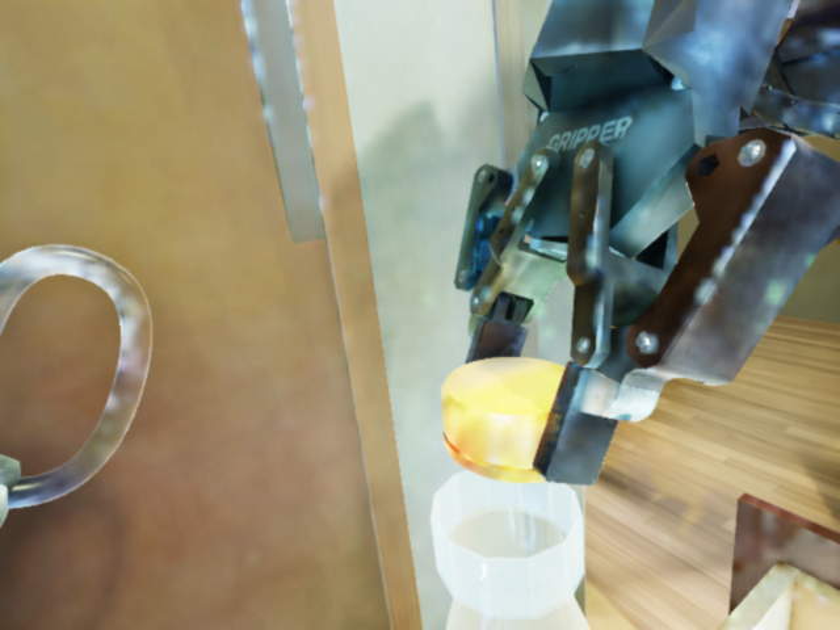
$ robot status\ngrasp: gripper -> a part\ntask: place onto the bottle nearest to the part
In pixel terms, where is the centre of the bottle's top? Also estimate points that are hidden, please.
(503, 504)
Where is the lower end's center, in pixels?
(514, 440)
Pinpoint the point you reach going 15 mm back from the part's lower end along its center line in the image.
(513, 404)
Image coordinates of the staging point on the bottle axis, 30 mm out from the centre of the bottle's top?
(497, 421)
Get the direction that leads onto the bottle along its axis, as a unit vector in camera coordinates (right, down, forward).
[0.11, 0.96, 0.27]
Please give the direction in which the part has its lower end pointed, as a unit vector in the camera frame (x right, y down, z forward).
[0.08, 0.96, 0.26]
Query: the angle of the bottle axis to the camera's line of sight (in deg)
52
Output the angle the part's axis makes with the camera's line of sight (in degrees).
60
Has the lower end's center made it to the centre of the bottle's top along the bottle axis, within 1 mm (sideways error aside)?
no
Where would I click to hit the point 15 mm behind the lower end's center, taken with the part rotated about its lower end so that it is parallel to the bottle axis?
(512, 404)
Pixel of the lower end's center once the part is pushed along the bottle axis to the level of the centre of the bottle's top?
(515, 455)
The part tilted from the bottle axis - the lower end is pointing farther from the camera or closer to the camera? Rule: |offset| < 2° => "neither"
neither
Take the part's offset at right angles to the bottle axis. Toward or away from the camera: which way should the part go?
Toward the camera
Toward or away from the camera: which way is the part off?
Away from the camera
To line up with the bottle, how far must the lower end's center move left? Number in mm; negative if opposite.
5.3
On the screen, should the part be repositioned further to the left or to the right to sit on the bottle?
It should be repositioned further to the left.
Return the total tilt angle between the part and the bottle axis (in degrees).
2
